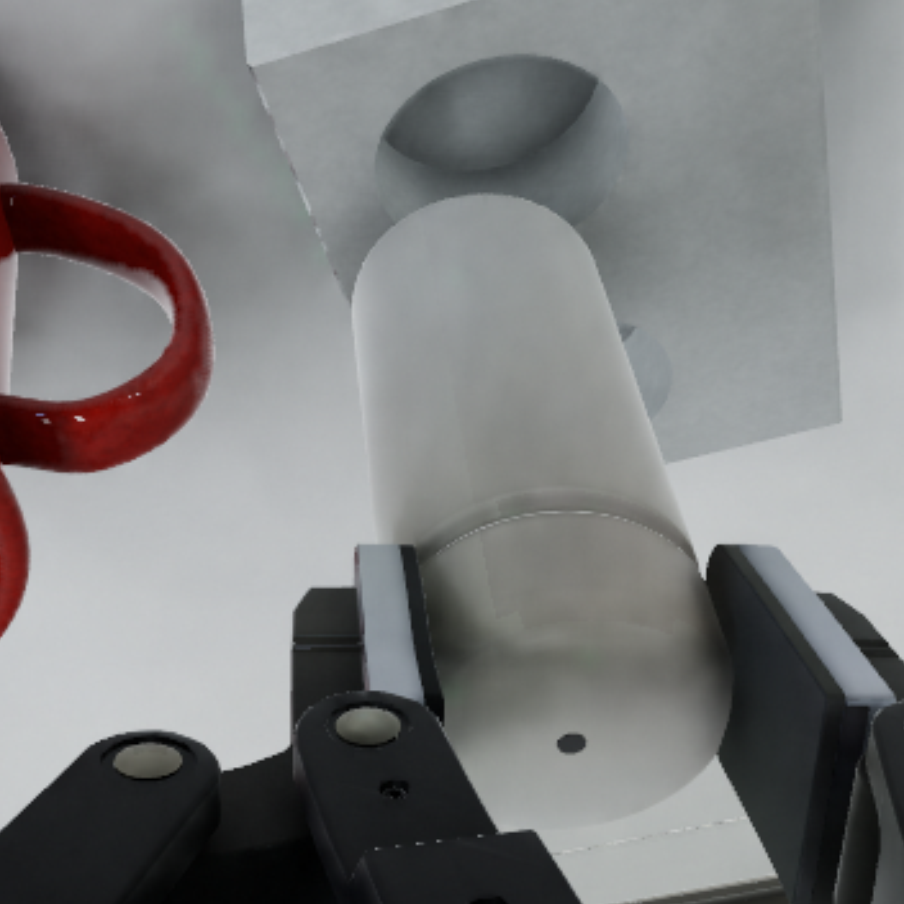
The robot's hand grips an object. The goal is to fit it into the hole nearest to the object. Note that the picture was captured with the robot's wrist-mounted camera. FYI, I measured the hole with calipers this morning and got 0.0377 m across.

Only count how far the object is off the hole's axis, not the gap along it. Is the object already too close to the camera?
No

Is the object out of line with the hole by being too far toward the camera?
No

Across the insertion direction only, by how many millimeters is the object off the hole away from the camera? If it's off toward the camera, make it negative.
+14.3 mm

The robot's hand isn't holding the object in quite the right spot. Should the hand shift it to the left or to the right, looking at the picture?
It should shift it to the right.

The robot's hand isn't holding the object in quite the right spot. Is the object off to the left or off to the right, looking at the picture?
It's off to the left.

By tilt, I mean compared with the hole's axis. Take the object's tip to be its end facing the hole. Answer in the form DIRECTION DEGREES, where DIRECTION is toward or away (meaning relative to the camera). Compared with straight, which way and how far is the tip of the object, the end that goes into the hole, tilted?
away 11

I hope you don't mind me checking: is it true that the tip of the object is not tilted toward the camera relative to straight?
Yes
